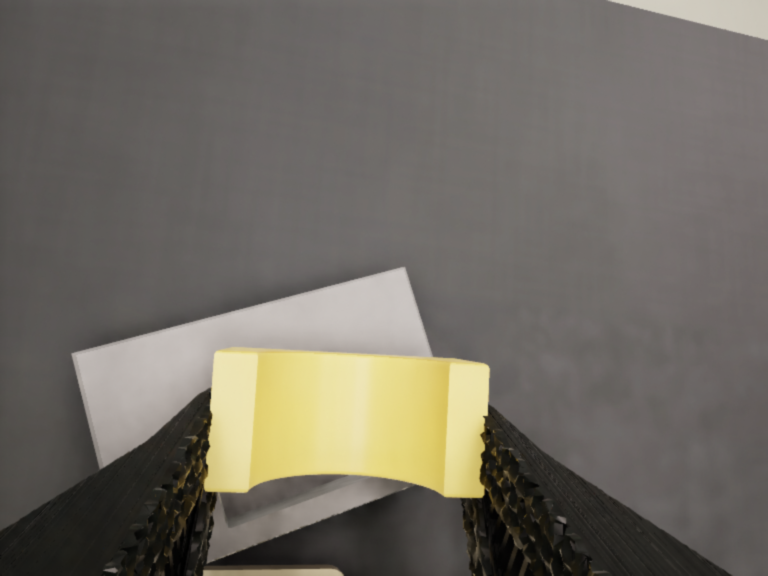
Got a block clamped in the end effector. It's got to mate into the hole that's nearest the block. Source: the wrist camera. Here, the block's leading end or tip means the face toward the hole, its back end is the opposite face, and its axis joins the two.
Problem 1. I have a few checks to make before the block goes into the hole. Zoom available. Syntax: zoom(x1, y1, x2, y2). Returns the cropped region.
zoom(70, 106, 540, 576)
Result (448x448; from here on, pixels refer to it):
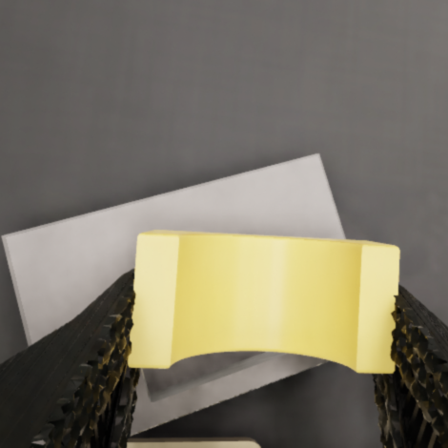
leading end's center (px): [259, 289]
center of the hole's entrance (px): [235, 318]
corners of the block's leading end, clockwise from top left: [151, 229], [369, 240], [364, 347], [143, 341]
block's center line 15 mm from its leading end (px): [264, 297]
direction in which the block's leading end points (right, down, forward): [-0.13, 0.07, 0.99]
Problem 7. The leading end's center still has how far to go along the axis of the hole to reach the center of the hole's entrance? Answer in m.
Can't tell exactly from nearly end-on: roughly 0.0120 to 0.0310 m. A look from the side would settle it.
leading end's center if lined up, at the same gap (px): [248, 322]
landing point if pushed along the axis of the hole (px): [245, 289]
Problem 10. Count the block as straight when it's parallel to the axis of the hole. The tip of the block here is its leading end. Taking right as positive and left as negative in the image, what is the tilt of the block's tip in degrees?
6.9°
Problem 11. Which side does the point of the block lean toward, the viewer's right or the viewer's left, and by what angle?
The viewer's right, 6.9°
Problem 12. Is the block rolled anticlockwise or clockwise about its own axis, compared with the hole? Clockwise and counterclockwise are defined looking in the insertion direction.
clockwise
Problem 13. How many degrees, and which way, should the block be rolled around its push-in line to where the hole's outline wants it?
19.3° counterclockwise.
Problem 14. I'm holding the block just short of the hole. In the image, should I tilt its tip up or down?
Down
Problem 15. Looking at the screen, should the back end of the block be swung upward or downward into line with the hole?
upward
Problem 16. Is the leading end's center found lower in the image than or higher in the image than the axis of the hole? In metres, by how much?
0.0086 m higher
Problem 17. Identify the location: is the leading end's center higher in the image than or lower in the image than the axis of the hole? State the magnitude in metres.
0.0086 m higher
